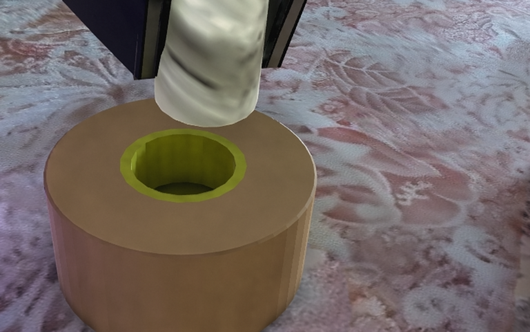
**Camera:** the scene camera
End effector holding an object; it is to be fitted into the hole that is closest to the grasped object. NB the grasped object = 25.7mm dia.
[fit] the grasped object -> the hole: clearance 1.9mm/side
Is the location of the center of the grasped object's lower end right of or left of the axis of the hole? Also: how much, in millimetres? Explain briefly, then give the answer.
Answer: Bottom at (206, 101), hole at (183, 162)
Gap along the axis ≈ 25.1 mm
Pushed straight in, it lands at (203, 180)
Its miss has a component of 20.1 px right
Scale that way ≈ 3.59 px/mm
Offset = 20.1 / 3.59 = 5.6 mm
Answer: 5.6 mm right

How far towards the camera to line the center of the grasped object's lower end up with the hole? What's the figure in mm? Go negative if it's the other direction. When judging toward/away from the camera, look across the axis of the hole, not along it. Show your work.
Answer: Bottom at (206, 101), hole at (183, 162)
Gap along the axis ≈ 25.1 mm
Pushed straight in, it lands at (203, 180)
Its miss has a component of 17.3 px closer to the camera
Scale that way ≈ 2.13 px/mm
Offset = 17.3 / 2.13 = 8.1 mm
Answer: -8.1

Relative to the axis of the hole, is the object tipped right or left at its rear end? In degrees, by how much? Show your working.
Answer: Bottom at (206, 101)
20 mm back along its center line: (210, 28)
If it were straight, that would be at (208, 27)
The difference has a component of 1.8 px right
At about 4.28 px/mm, that's 1.8 / 4.28 = 0.4 mm
Its rear end leans asin(0.4 / 20) = 1° that way, so its bottom points left
Answer: 1° right
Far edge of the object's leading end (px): (205, 75)
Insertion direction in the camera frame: [-0.08, 0.81, 0.58]
